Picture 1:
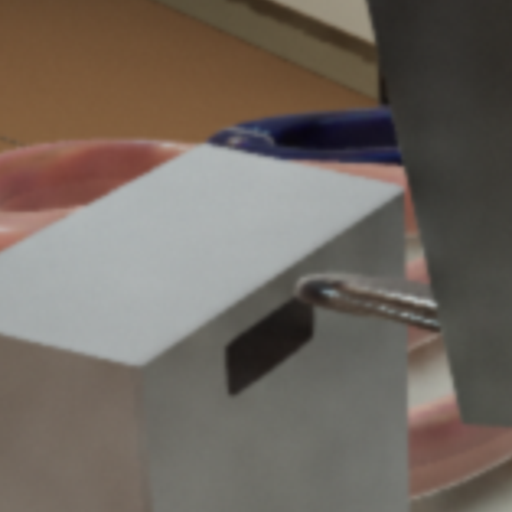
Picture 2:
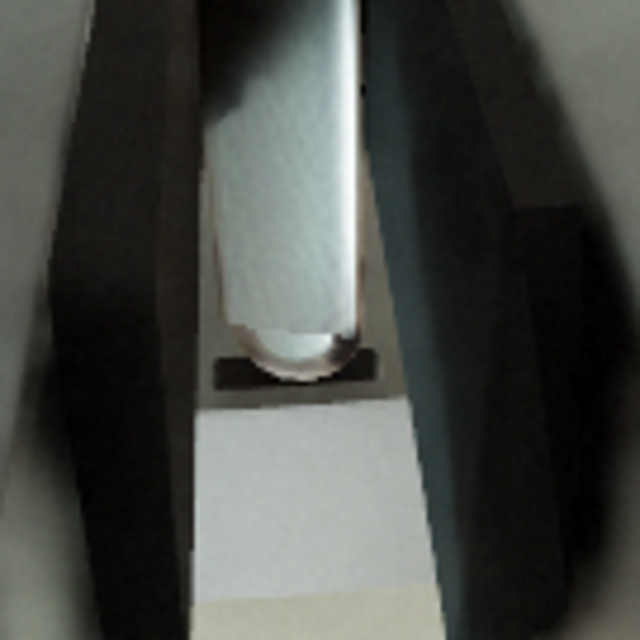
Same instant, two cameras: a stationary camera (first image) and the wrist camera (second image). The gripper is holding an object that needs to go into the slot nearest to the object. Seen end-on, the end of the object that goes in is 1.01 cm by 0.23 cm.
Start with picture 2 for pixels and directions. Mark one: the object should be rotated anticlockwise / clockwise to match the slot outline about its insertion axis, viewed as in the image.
anticlockwise

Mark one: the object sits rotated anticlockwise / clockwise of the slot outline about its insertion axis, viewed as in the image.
clockwise

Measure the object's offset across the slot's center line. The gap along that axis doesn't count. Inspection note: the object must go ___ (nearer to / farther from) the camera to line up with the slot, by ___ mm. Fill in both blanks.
Farther from, 5.4 mm

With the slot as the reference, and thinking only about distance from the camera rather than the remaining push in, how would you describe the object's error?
Closer to the camera than the target

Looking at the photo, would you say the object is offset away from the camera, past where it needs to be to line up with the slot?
No
